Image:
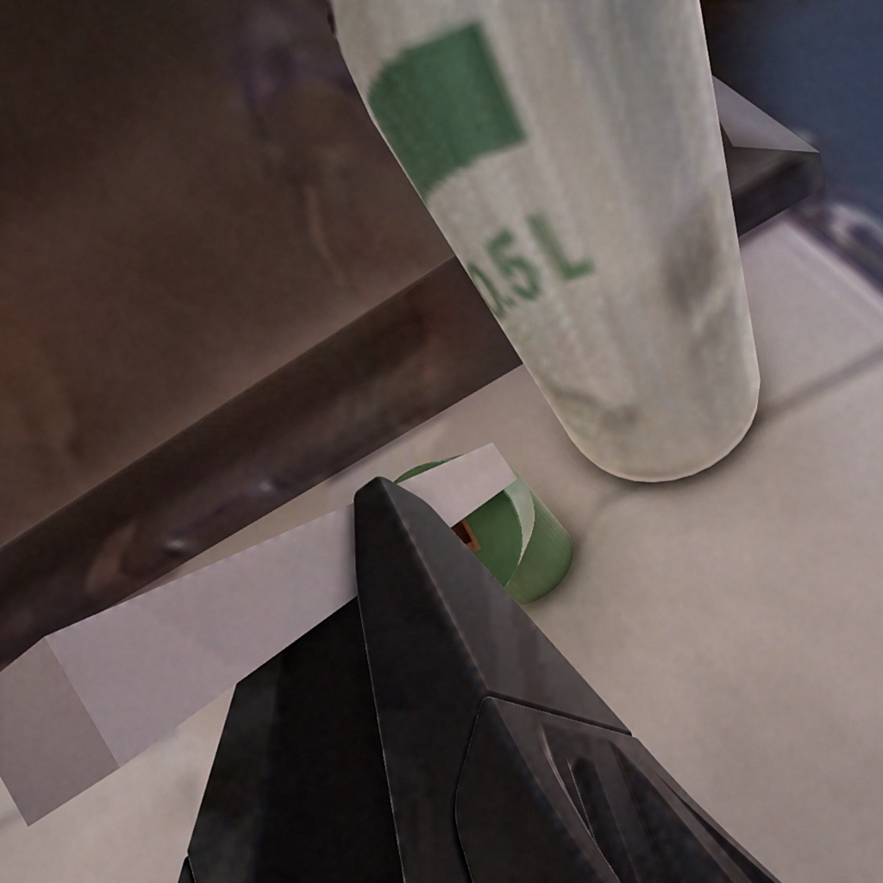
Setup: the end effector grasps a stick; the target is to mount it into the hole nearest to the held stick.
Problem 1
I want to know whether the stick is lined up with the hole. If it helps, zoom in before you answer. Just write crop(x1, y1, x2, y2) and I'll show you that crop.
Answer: crop(290, 330, 590, 630)
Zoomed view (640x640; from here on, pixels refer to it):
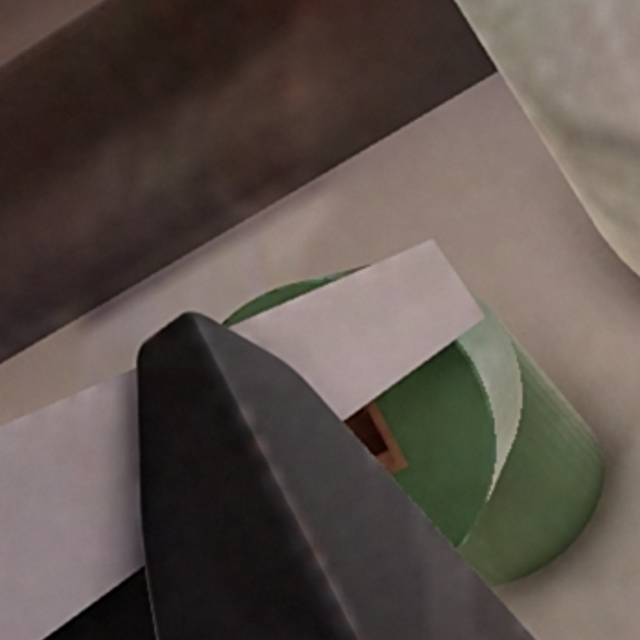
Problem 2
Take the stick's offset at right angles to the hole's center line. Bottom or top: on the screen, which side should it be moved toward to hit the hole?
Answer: bottom
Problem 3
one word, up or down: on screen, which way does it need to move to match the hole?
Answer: down
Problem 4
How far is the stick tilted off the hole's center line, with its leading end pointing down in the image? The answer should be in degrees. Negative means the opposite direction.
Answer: -5
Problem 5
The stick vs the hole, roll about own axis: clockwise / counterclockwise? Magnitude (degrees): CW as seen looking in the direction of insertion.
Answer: Counterclockwise, 6°
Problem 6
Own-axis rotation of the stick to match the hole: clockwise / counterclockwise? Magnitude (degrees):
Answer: Clockwise, 6°
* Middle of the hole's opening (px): (330, 442)
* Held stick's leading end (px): (419, 305)
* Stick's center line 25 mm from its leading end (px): (335, 353)
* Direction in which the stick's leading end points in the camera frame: [0.33, -0.11, 0.94]
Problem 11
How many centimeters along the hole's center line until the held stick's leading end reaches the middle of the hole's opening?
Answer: Unclear from nearly end-on: about 0.30 to 1.90 cm. A side view would settle it.
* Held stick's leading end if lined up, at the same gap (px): (312, 458)
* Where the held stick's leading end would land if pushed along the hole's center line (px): (430, 299)
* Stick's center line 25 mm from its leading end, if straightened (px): (376, 326)
